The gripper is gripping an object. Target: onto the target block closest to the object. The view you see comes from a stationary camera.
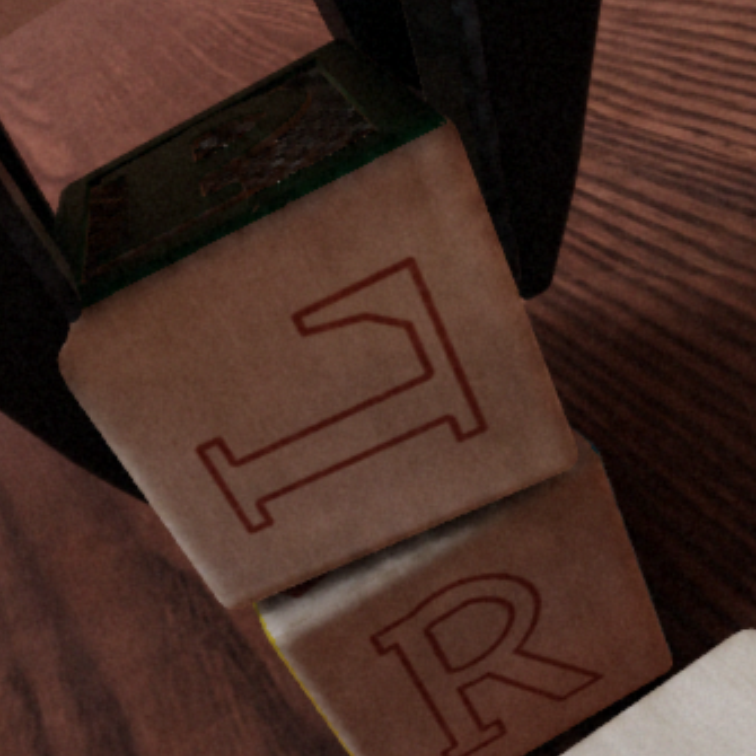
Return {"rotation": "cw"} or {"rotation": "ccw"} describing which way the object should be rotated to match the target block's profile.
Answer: {"rotation": "ccw"}

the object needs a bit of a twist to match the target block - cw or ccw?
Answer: ccw

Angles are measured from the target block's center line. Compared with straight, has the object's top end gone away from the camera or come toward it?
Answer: Away

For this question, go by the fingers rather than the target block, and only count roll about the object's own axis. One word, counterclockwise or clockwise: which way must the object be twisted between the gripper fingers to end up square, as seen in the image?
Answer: counterclockwise
